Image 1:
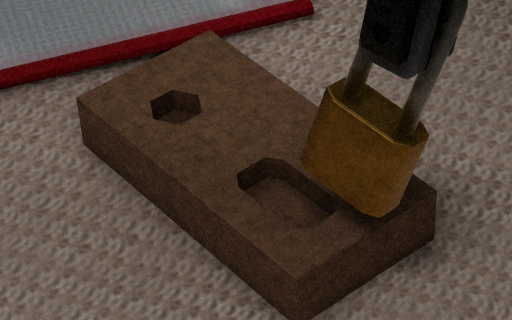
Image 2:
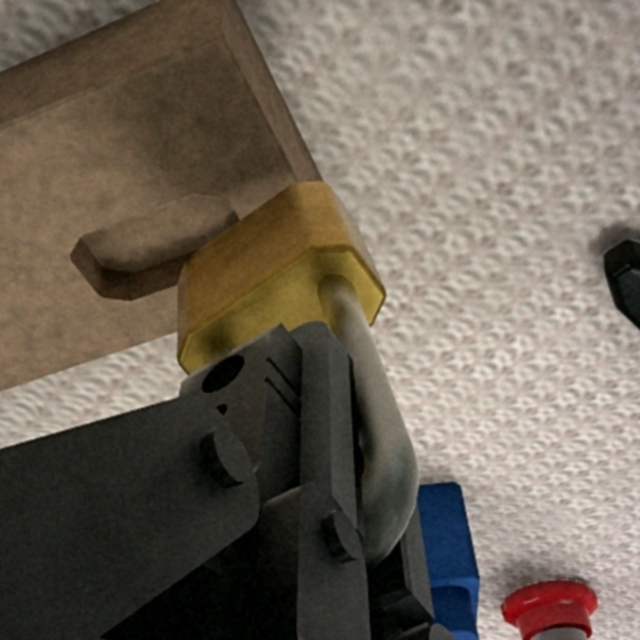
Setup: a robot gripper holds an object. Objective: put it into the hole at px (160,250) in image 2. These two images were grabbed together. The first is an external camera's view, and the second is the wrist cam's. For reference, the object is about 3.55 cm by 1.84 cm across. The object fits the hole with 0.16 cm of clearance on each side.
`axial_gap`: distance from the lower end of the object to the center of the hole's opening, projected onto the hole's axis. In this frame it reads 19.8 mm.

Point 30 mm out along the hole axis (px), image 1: [283, 127]
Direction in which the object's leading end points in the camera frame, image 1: [-0.27, 0.75, 0.61]
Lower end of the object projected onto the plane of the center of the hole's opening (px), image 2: [264, 191]
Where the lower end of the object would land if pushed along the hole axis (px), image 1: [347, 225]
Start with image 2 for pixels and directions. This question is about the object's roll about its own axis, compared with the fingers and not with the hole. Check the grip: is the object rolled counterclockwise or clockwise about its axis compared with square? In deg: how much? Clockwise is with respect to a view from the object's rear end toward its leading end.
1° counterclockwise
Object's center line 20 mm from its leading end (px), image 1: [366, 137]
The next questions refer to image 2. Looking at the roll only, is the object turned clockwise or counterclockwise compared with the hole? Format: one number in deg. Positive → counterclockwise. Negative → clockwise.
11
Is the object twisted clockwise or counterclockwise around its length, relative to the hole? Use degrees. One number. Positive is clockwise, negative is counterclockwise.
-11
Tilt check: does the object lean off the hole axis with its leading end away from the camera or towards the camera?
Away
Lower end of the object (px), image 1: [348, 182]
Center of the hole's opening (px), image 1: [285, 192]
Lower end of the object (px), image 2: [267, 254]
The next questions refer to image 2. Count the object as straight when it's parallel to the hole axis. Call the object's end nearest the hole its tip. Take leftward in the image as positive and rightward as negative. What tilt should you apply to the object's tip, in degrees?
-2°
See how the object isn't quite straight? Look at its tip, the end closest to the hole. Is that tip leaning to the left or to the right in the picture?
Left
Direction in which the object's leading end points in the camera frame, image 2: [-0.10, -0.49, 0.87]
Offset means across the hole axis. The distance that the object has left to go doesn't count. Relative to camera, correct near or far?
Far
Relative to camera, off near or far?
Near
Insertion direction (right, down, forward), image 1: [0.04, 0.75, 0.66]
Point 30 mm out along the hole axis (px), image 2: [153, 349]
